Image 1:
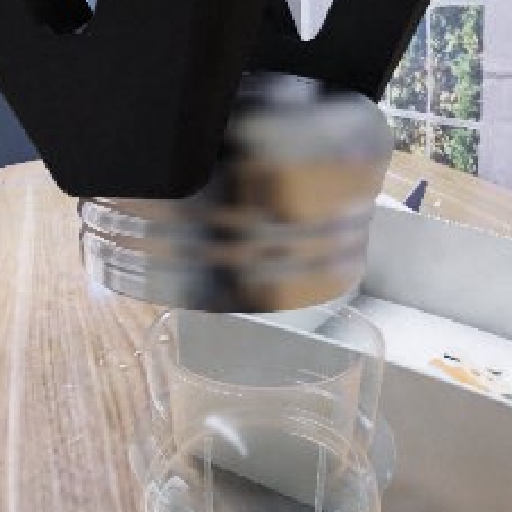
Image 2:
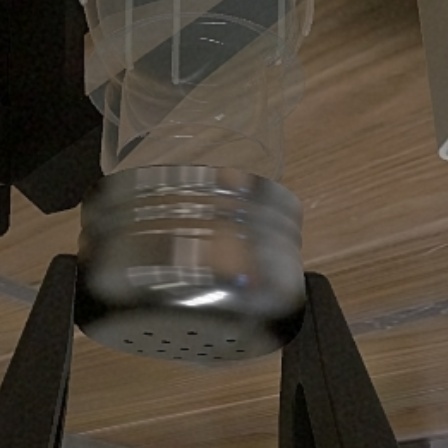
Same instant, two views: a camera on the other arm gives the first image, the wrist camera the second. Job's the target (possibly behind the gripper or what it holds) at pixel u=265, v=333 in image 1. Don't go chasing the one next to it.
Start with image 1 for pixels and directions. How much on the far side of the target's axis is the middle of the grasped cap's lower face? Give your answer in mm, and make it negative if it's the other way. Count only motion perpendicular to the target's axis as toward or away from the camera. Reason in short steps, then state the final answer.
Image 1: leading end at (223, 248), target at (265, 333)
Image 2: leading end at (192, 209), target at (192, 167)
Let g be the gap along the axis, d the offset away from image 1's camera, and s the offset to the right in image 1
s ≈ -5.0 mm
In image 1 it looks 10.2 mm out along the axis: 0.89 g + 0.45 d + 0.02 s = 10.2
In image 2 it looks 0.0 mm across the axis (right is positive): 0.91 d + 0.41 s = 0.0
Solving: g = 10.4 mm, d = 2.3 mm
So: 2.3
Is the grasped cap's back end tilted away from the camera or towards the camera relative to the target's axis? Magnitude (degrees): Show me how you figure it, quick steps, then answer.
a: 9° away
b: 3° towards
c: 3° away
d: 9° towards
Leading end at (223, 248)
10 mm back along its center line: (228, 167)
If it were straight, that would be at (221, 166)
The difference has a component of 0.9 px towards the camera
At about 1.48 px/mm, that's 0.9 / 1.48 = 0.6 mm
Its back end leans asin(0.6 / 10) = 3° that way, so its leading end points away from the camera
So: b
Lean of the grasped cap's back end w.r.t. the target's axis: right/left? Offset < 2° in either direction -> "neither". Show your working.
Leading end at (223, 248)
10 mm back along its center line: (228, 167)
If it were straight, that would be at (221, 166)
The difference has a component of 7.0 px right
At about 9.11 px/mm, that's 7.0 / 9.11 = 0.8 mm
Its back end leans asin(0.8 / 10) = 5° that way, so its leading end points left
So: right
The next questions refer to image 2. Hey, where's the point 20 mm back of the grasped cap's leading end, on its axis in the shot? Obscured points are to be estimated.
(185, 340)
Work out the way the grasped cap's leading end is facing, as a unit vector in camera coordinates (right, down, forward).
[0.06, -0.92, 0.39]
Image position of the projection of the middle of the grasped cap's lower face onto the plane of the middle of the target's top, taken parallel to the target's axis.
(193, 149)
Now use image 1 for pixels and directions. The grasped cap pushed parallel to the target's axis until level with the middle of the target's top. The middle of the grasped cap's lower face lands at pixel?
(225, 325)
